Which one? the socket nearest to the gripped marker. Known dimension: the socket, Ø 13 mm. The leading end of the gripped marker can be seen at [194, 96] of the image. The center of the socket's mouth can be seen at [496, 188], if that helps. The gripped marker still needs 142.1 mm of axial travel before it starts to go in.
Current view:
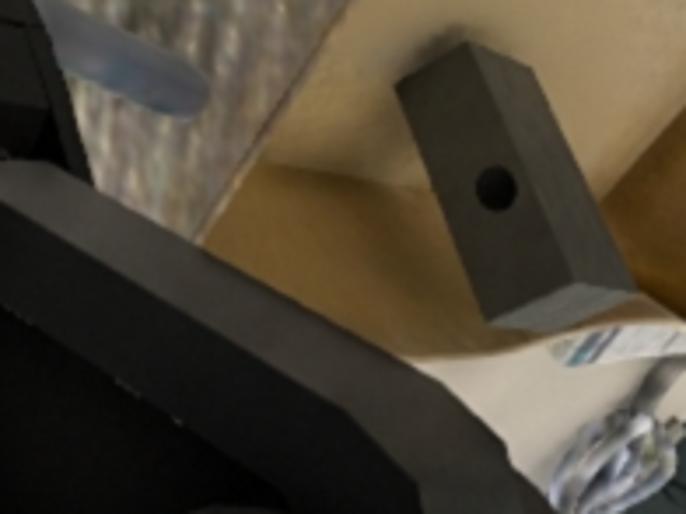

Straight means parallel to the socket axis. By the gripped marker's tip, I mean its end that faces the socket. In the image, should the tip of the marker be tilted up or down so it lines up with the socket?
up

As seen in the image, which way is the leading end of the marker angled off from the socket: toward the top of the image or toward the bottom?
bottom

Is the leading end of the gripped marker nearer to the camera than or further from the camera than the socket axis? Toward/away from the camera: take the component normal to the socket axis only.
Nearer

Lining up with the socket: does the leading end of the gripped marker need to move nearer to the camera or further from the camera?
Further

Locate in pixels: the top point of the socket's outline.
[500, 165]

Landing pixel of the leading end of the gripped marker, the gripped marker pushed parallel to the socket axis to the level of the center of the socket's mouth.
[520, 188]

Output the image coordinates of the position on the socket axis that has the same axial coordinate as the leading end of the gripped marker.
[167, 99]
